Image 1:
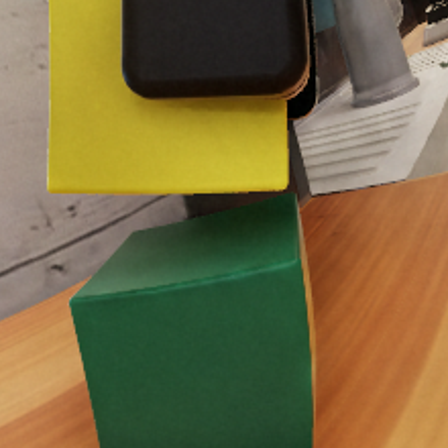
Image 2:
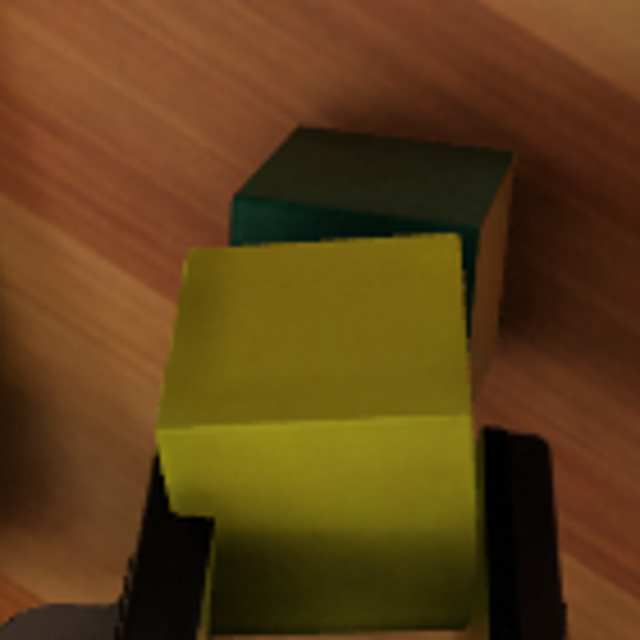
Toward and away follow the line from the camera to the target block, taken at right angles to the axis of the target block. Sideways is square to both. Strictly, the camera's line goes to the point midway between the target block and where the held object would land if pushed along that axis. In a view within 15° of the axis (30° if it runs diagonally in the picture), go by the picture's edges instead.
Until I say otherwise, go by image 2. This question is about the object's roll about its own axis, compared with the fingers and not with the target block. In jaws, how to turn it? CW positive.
+11°
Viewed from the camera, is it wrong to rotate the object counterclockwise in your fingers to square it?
Yes
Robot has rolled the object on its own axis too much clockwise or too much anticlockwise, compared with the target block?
anticlockwise
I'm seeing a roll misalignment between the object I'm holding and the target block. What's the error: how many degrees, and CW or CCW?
6° CCW
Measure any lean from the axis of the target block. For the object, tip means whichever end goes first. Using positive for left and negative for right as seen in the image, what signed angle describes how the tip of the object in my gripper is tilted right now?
17°
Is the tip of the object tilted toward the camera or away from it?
toward
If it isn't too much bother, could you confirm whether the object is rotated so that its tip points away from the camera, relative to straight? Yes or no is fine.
No
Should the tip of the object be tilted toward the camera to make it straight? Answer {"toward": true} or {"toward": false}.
{"toward": false}
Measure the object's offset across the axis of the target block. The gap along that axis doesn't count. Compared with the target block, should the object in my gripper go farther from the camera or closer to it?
It should go farther from the camera.
